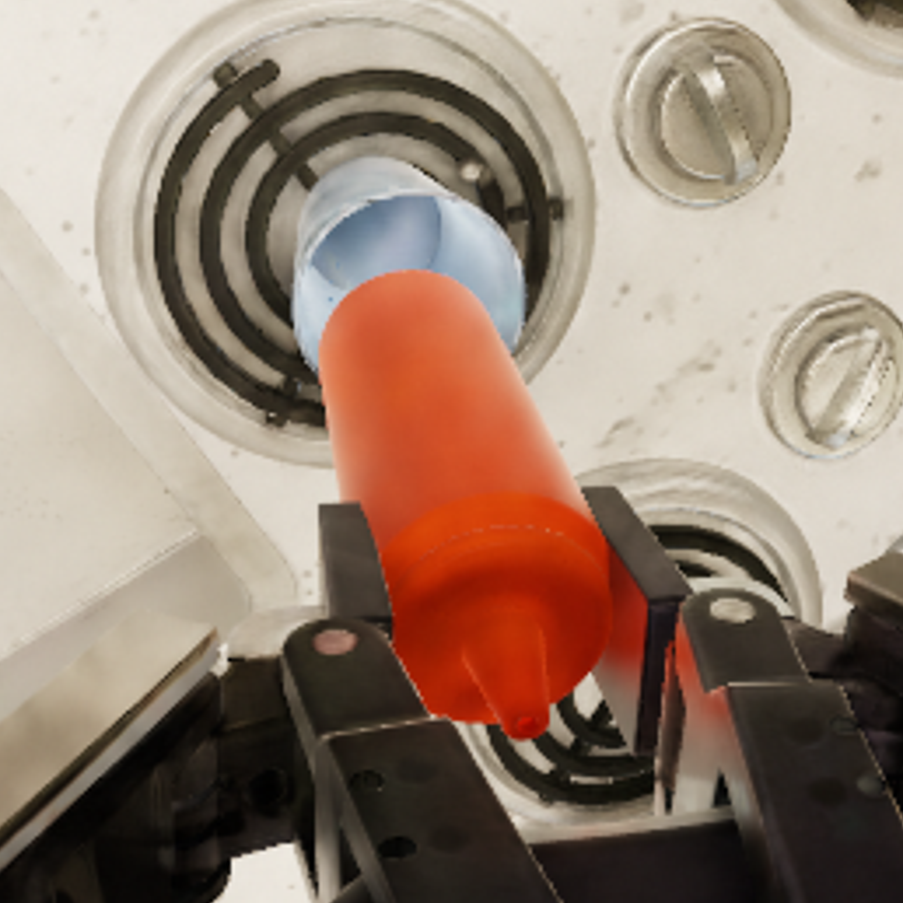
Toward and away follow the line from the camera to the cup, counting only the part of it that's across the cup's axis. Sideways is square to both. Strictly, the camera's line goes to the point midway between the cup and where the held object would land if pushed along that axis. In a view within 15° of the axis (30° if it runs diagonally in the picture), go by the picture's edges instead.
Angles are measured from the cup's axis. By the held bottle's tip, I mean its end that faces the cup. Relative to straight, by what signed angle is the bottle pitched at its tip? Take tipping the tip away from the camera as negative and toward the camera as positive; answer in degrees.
+4°
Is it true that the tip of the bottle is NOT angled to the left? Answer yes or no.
yes
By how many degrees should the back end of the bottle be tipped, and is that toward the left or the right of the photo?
4°, toward the right.
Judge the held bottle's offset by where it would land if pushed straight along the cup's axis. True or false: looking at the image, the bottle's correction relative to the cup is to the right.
True
